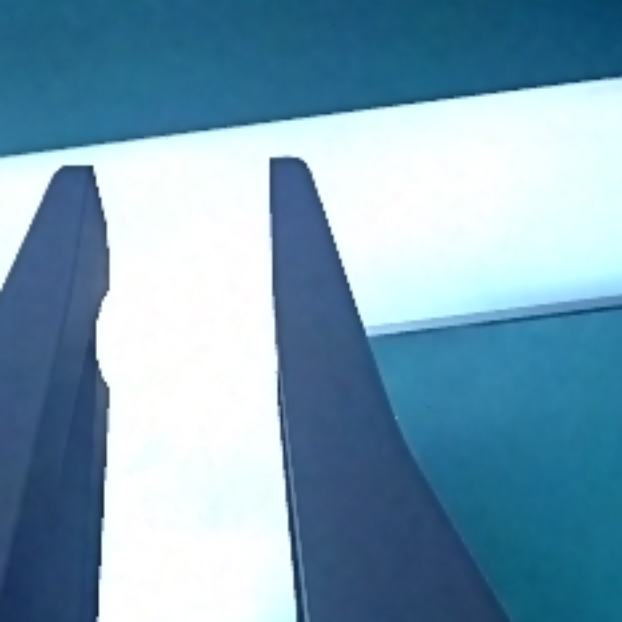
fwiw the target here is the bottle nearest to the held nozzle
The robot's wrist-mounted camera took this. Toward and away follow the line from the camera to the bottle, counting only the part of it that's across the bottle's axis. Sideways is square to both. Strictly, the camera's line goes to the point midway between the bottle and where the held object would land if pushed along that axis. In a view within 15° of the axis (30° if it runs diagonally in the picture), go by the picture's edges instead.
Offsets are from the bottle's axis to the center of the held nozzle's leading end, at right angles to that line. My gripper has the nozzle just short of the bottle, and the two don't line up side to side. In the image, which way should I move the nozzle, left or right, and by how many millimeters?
Left, 8 mm

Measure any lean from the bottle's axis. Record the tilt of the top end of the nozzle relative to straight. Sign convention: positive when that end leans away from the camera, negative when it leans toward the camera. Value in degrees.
-16°
